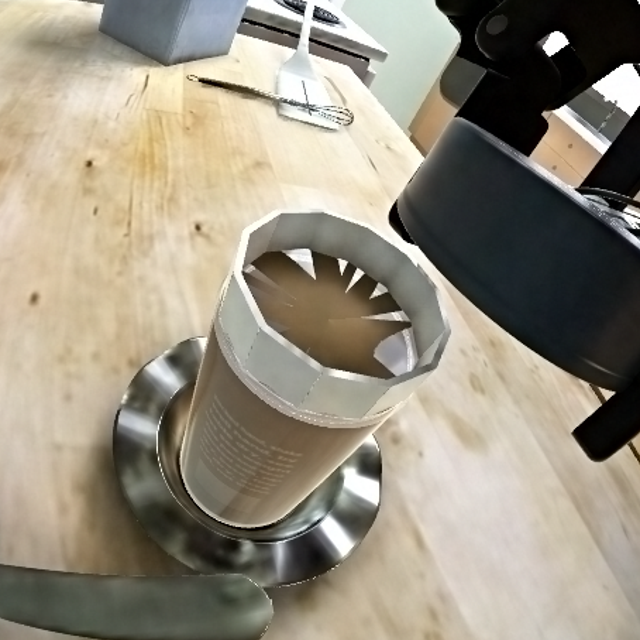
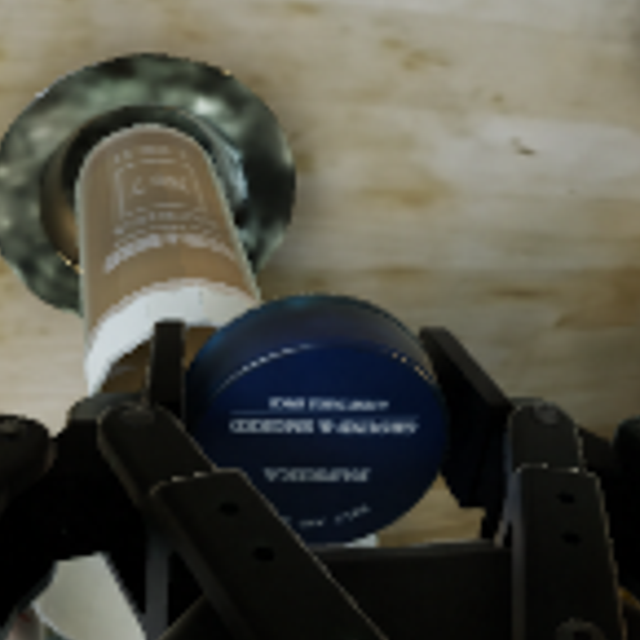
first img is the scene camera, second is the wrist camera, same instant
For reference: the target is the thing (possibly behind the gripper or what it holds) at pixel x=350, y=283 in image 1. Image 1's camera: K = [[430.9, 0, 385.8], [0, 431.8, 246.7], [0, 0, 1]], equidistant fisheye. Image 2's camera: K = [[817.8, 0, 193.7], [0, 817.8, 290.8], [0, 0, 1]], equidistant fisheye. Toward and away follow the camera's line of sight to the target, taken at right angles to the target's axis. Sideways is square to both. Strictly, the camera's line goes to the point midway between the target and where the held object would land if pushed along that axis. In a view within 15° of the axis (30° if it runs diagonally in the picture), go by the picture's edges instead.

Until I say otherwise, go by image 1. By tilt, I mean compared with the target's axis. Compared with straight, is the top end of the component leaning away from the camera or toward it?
Away
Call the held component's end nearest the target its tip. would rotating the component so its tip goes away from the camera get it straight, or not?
yes
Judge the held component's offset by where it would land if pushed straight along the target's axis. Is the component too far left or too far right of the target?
right
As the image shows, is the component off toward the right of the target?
Yes
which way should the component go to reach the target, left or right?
left
